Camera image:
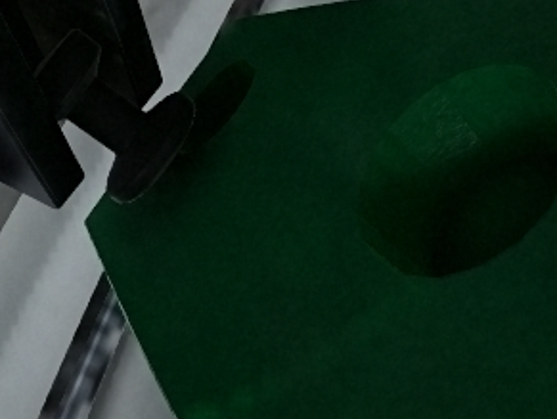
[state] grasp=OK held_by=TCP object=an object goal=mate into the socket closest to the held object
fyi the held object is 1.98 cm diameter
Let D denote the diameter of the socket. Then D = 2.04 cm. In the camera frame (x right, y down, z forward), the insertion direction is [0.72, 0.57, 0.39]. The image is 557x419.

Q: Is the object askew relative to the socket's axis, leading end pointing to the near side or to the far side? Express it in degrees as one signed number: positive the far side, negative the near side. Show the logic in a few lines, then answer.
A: If it were straight, the object would be seen about 73° from end-on
It's seen about 75° from end-on
Its back end leans 75 - 73 = 2° to the far side, so its leading end points to the near side
Answer: -2

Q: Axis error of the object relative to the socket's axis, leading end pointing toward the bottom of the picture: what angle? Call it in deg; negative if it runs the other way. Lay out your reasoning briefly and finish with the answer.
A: Leading end at [157, 152]
20 mm back along its center line: [53, 77]
If it were straight, that would be at [55, 75]
The difference has a component of 2.1 px toward the bottom of the picture
At about 6.7 px/mm, that's 2.1 / 6.7 = 0.3 mm
Its back end leans asin(0.3 / 20) = 1° that way, so its leading end points toward the top of the picture
Answer: -1

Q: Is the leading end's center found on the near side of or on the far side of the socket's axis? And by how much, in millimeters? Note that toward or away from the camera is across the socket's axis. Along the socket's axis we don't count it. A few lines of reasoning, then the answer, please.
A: Leading end at [157, 152], socket at [213, 104]
Gap along the axis ≈ 4.9 mm
Pushed straight in, it lands at [180, 169]
Its miss has a component of 13.9 px to the near side
Scale that way ≈ 2.03 px/mm
Offset = 13.9 / 2.03 = 6.8 mm
Answer: Near side, 6.8 mm

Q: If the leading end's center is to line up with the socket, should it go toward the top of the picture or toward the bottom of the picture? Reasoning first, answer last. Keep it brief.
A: Leading end at [157, 152], socket at [213, 104]
Gap along the axis ≈ 4.9 mm
Pushed straight in, it lands at [180, 169]
Its miss has a component of 71.2 px toward the bottom of the picture
Scale that way ≈ 6.0 px/mm
Offset = 71.2 / 6.0 = 11.9 mm
Answer: Up

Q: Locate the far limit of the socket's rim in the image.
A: [197, 96]

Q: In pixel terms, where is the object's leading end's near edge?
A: [169, 168]

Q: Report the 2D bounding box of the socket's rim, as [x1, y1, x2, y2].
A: [174, 59, 255, 153]

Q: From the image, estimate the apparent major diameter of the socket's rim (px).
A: 119 px

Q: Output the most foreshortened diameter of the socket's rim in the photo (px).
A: 39 px
